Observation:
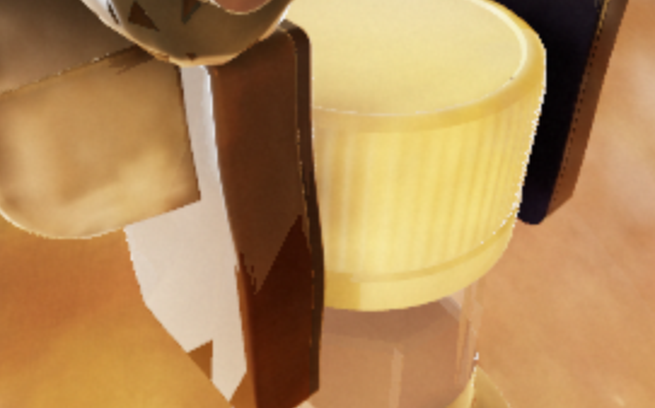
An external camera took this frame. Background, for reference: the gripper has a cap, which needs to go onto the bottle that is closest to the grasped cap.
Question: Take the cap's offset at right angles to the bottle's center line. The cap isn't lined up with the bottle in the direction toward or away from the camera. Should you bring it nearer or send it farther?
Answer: Nearer
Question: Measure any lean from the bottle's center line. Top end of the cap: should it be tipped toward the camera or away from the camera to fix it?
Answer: toward
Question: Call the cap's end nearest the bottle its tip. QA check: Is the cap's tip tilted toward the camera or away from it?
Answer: The tip is tilted 2° toward the camera.
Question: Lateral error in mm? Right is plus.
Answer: -0.7 mm
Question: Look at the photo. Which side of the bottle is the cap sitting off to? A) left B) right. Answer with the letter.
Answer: A
